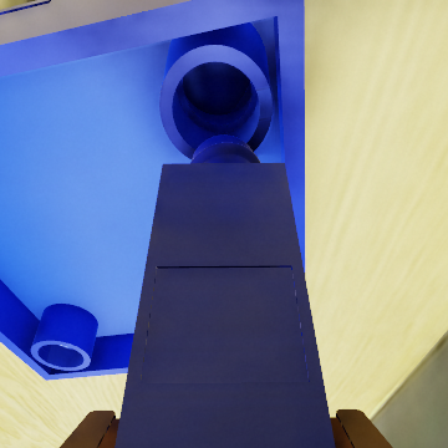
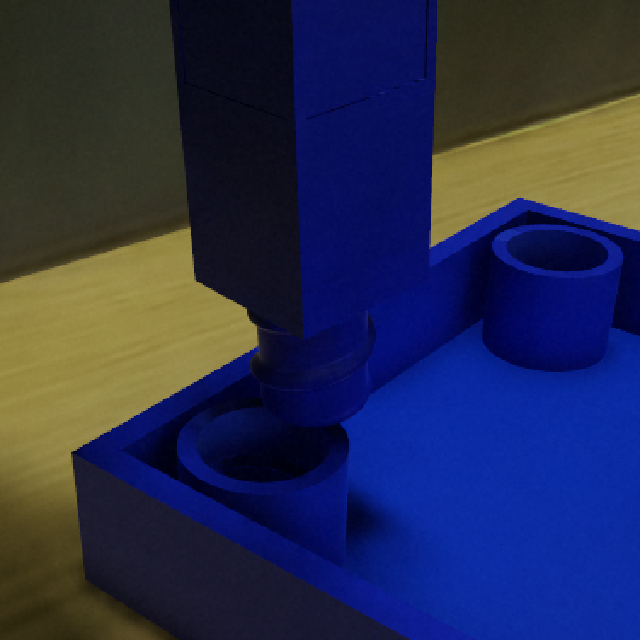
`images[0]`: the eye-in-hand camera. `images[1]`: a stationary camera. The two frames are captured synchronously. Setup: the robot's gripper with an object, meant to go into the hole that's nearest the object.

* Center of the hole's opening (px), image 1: (216, 113)
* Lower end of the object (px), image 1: (223, 168)
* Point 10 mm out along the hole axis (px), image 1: (215, 132)
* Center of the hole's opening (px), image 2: (263, 442)
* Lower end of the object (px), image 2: (315, 398)
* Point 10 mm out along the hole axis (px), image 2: (263, 396)
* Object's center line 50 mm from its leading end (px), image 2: (307, 145)
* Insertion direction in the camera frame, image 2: [0.00, 0.85, 0.52]
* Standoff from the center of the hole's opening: 2.9 mm
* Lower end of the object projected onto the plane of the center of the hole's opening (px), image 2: (314, 411)
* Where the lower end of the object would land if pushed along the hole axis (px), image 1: (223, 162)
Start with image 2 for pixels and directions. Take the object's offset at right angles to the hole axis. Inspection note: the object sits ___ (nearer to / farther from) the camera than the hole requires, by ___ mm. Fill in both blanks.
Farther from, 11.0 mm
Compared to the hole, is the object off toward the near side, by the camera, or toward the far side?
Toward the far side, 11.0 mm.
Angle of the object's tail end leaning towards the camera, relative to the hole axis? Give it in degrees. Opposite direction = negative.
+2
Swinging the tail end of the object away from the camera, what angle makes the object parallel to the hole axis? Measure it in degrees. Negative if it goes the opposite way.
+2
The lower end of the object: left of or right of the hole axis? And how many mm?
Right, 9.6 mm
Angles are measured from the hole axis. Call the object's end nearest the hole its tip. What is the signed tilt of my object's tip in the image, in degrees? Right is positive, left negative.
3°
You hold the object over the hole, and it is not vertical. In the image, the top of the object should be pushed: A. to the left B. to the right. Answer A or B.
B
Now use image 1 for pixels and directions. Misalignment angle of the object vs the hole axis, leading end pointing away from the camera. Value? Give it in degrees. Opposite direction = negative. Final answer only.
+3
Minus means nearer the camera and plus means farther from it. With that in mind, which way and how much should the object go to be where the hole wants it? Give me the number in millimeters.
-14.4 mm
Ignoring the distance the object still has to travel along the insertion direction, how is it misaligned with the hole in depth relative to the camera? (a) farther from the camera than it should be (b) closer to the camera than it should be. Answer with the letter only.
a
